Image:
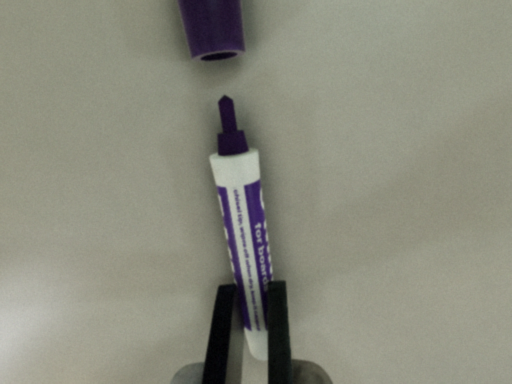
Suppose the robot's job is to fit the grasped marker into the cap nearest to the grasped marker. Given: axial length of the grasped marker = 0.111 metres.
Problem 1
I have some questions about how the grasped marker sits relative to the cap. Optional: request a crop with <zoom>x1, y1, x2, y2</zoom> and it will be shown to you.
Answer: <zoom>130, 0, 290, 160</zoom>
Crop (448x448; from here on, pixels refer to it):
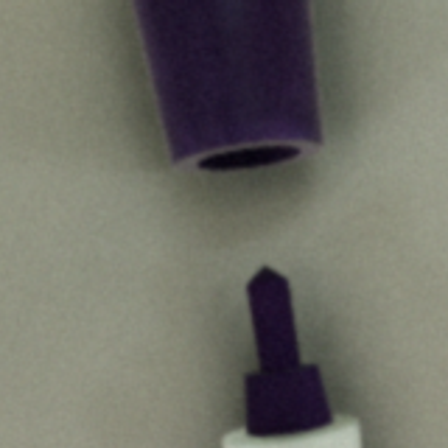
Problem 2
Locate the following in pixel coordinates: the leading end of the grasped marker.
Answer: [264, 264]
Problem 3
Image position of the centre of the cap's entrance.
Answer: [249, 158]
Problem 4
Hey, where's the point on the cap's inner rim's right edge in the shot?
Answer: [301, 151]
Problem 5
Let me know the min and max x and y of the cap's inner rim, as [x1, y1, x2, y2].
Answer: [197, 145, 301, 169]
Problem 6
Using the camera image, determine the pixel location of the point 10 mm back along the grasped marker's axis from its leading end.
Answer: [278, 352]
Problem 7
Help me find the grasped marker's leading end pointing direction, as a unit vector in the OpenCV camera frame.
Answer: [-0.13, -0.94, -0.32]
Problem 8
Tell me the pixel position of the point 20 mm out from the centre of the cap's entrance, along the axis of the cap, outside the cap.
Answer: [281, 349]
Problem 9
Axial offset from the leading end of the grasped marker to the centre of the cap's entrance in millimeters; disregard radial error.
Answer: 10.5 mm
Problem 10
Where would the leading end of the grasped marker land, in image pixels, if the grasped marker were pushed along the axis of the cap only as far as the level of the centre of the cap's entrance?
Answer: [246, 162]
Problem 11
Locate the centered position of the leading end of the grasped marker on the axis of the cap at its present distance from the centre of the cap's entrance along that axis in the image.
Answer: [266, 262]
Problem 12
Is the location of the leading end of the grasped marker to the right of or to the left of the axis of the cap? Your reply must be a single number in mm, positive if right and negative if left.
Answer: -0.3
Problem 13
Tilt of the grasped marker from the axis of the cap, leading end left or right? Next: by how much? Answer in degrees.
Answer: 1° right
